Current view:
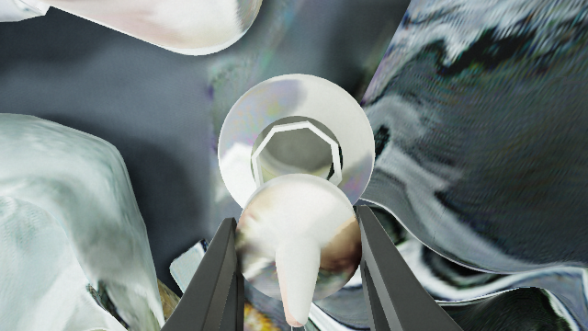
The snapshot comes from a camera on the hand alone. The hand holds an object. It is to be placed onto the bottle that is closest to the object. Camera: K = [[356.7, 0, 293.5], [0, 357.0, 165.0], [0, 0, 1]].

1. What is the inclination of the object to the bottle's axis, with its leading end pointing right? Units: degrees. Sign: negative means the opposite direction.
2
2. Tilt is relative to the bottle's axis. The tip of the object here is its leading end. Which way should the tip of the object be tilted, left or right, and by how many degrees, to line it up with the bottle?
Left, 2 degrees
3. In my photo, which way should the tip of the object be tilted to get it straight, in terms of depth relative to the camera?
Away from the camera
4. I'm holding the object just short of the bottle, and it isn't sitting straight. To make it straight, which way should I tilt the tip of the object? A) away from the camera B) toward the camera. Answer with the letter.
A
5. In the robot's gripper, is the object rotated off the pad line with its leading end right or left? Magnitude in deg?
Right, 1°
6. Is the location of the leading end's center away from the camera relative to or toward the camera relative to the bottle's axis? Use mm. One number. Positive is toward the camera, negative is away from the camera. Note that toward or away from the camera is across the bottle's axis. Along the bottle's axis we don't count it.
-17.1
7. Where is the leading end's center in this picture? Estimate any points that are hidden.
[298, 227]
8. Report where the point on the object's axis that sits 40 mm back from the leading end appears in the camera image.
[296, 315]
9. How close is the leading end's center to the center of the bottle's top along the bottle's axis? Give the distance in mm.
Hard to tell from nearly end-on: roughly 2 to 15 mm. A look from the side would help.
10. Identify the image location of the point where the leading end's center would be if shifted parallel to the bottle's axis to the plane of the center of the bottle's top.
[297, 216]
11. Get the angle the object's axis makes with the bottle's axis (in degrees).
7°
